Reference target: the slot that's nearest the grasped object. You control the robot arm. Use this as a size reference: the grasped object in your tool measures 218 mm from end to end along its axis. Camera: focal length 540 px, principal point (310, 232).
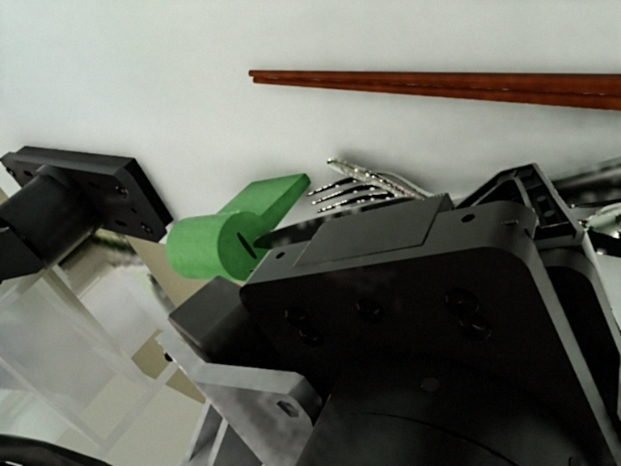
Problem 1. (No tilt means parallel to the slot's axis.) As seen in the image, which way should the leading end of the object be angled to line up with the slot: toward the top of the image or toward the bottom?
top
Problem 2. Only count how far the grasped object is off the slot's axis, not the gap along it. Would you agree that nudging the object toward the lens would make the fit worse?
No
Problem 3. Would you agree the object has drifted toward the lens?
No
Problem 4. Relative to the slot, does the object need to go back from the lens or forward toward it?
Forward toward the lens, 1.9 mm.
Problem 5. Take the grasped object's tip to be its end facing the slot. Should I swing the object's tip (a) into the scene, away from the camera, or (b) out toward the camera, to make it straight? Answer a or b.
a
